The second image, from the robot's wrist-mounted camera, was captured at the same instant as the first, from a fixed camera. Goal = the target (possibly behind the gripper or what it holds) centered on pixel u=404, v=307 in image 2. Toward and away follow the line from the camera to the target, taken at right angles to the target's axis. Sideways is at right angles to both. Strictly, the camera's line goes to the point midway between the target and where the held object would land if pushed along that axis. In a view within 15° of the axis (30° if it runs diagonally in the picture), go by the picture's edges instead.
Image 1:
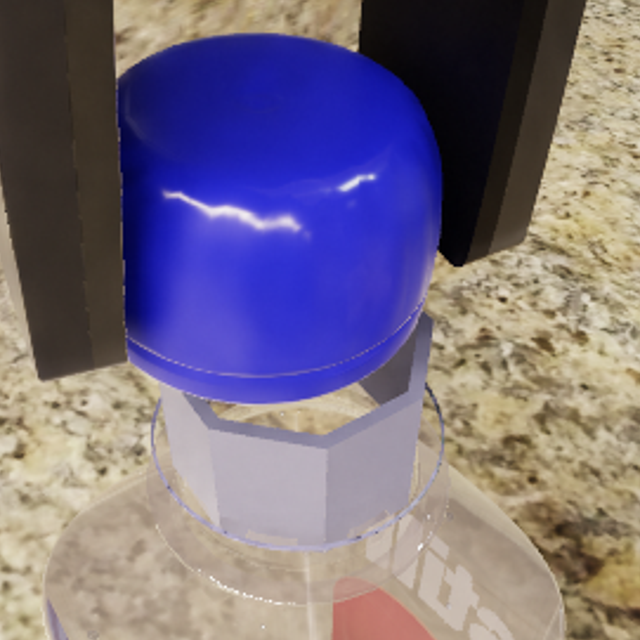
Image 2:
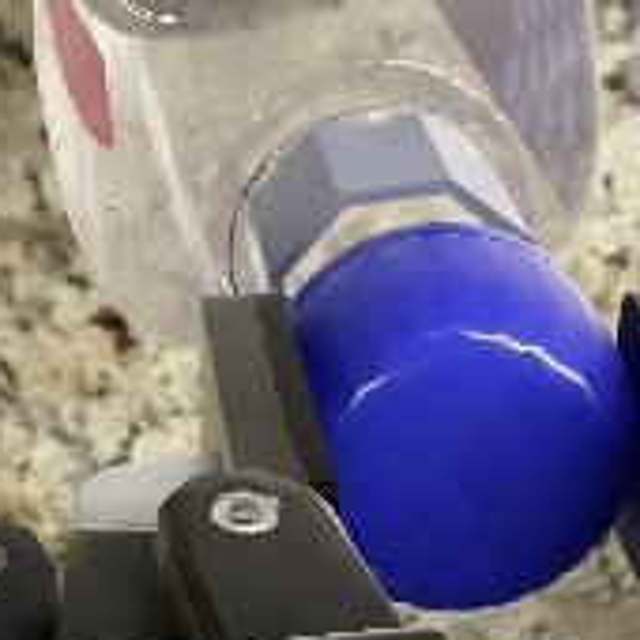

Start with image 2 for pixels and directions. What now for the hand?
Tilt the held cap's rear end 2.2° away from the camera, pivoting on its leading end. Move the held cap 5.2 mm toward the camera. Then push it straight on.
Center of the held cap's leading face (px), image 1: x=257, y=286
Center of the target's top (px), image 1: x=297, y=338
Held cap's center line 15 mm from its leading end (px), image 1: x=258, y=154
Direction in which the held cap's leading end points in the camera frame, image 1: [-0.07, 0.82, 0.56]
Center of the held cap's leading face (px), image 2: x=426, y=369
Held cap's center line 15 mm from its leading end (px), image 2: x=458, y=450
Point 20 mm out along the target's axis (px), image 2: x=447, y=416
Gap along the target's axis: 3.3 mm
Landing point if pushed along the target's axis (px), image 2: x=419, y=352
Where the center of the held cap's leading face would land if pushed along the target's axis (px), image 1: x=258, y=311
